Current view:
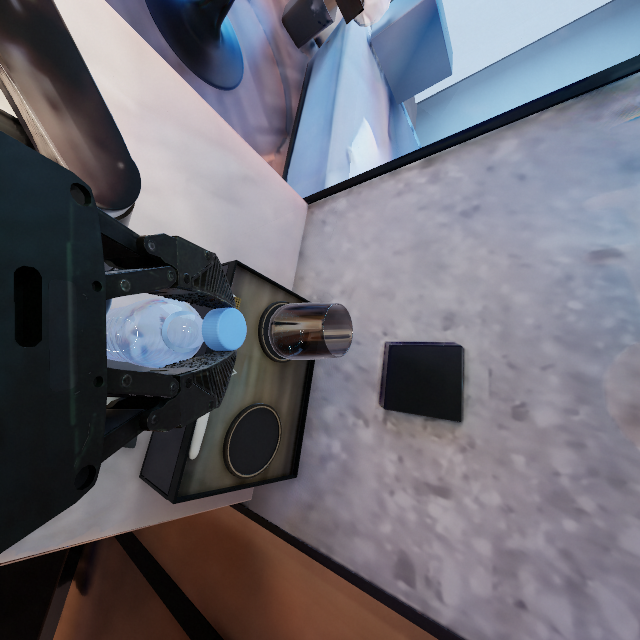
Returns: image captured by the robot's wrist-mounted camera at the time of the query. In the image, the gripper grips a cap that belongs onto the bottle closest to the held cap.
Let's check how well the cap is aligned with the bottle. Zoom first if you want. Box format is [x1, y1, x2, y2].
[160, 270, 260, 370]
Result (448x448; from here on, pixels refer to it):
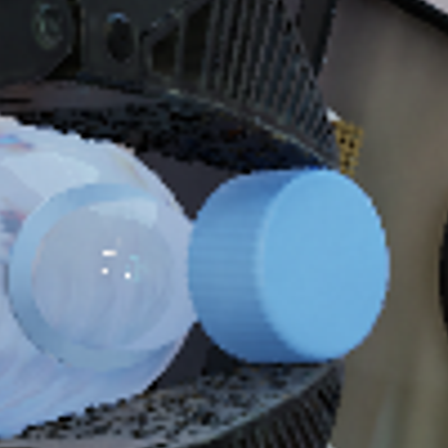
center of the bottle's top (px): (139, 274)
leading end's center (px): (260, 267)
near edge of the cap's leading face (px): (185, 270)
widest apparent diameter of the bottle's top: 153 px
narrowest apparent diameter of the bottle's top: 148 px
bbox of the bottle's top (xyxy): [59, 198, 211, 350]
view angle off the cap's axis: 46°
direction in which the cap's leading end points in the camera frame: [-0.92, 0.05, 0.39]
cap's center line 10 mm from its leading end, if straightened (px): (297, 265)
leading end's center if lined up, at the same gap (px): (209, 271)
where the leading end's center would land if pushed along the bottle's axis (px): (190, 270)
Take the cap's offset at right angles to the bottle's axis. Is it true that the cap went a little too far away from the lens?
Yes
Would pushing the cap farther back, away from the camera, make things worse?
Yes
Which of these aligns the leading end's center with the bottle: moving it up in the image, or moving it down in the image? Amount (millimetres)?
0 mm
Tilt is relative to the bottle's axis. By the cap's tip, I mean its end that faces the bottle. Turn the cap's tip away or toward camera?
away
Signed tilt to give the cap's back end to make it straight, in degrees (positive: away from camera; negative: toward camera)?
-15°
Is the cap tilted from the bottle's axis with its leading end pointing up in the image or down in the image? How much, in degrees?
0°
